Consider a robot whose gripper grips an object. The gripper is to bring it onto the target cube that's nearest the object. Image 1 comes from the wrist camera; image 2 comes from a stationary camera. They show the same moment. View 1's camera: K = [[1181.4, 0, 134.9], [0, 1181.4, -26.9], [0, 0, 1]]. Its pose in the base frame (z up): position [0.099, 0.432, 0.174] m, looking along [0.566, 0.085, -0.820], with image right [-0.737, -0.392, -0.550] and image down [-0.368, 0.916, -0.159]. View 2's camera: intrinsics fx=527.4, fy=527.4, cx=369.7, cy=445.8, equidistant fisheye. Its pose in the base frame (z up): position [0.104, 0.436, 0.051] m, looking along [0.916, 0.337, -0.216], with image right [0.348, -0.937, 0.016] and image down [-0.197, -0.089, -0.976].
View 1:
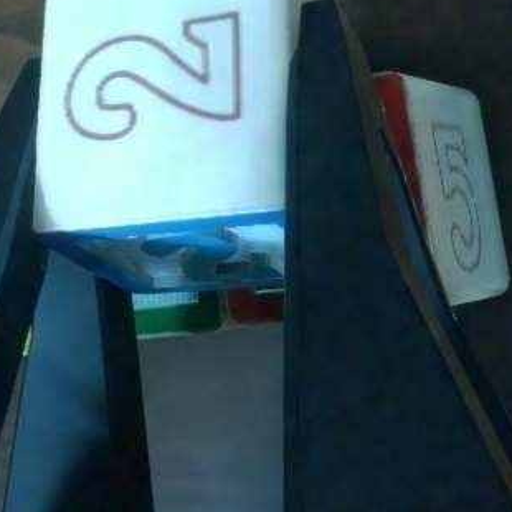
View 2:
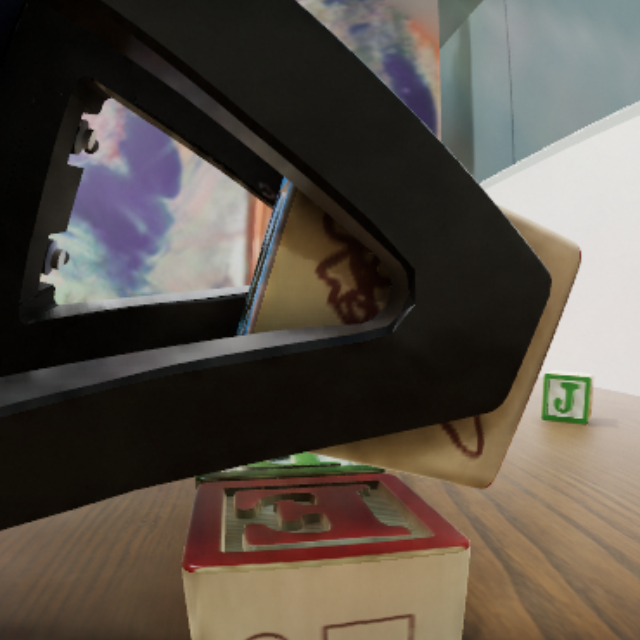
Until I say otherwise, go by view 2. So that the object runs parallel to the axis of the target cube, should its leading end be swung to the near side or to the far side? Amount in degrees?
near side, 8.9°
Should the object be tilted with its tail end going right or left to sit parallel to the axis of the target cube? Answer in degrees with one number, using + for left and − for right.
16.7
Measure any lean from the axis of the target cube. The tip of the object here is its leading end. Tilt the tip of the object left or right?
Right
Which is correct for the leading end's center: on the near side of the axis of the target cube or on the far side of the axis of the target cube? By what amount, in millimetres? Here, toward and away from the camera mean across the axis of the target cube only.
far side, 5 mm
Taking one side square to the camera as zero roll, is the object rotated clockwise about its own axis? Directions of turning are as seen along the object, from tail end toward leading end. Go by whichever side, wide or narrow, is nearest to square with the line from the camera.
no
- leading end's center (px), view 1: (243, 170)
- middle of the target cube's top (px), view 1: (313, 200)
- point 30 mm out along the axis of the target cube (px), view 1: (197, 200)
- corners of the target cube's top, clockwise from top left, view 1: (200, 105), (403, 66), (443, 311), (227, 328)
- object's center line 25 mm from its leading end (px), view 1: (172, 100)
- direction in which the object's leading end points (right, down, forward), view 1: [0.38, 0.44, 0.81]
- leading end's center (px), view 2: (340, 420)
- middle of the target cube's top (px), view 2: (312, 508)
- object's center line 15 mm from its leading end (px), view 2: (378, 307)
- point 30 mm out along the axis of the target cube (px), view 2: (312, 254)
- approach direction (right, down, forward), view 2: [-0.02, 0.98, 0.22]
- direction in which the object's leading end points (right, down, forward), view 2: [-0.31, 0.89, 0.32]
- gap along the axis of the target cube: 10 mm
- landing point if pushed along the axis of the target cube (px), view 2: (340, 495)
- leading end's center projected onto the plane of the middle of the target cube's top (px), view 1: (278, 172)
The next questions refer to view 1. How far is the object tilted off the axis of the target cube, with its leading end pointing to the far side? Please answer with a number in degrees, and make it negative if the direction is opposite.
9.2
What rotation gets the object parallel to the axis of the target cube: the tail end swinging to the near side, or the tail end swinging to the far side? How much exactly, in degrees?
far side, 9.2°
